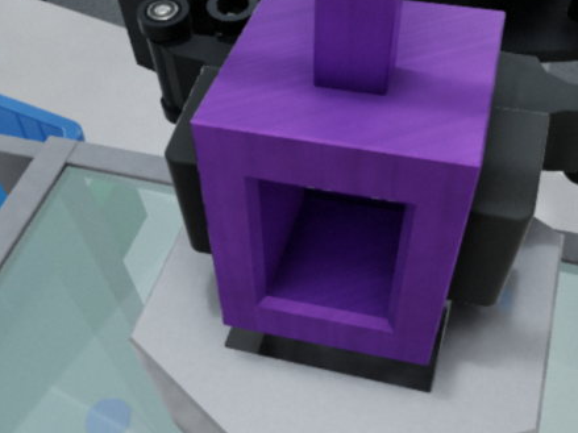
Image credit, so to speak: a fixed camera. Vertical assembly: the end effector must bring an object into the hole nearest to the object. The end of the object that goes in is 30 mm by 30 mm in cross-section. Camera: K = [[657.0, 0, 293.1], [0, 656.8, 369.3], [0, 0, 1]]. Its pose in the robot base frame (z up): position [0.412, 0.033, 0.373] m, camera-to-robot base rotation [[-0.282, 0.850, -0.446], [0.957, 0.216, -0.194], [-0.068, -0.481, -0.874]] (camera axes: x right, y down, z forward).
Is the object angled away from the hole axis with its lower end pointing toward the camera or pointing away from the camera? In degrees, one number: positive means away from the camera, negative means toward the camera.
-6
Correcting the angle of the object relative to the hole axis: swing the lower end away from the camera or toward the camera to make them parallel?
Away
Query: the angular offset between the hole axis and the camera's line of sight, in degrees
36 deg
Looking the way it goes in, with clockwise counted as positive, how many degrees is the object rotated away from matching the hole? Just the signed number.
-2
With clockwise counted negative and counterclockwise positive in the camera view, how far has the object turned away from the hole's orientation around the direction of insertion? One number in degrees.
+2°
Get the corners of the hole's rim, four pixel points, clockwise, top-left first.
(283, 194), (467, 226), (431, 393), (223, 346)
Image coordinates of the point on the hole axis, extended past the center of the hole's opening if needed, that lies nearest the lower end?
(350, 270)
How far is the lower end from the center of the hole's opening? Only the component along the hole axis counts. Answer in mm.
3.6 mm
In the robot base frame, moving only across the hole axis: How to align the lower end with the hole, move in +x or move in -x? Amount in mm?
-x, 0.2 mm
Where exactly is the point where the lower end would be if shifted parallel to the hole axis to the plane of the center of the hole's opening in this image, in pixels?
(345, 284)
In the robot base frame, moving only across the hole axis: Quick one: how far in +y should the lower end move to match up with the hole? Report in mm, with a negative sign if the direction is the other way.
0.8
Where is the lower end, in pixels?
(345, 270)
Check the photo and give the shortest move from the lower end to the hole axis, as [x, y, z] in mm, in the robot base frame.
[-0.2, 0.8, 0.0]
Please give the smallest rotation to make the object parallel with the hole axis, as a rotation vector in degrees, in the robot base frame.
[1, 7, 0]
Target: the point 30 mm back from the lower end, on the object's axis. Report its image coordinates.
(357, 93)
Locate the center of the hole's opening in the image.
(350, 284)
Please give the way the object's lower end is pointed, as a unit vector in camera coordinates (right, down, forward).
[0.01, 0.57, 0.82]
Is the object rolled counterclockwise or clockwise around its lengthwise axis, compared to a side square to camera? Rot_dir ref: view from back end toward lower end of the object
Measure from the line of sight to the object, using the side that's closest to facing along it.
Clockwise
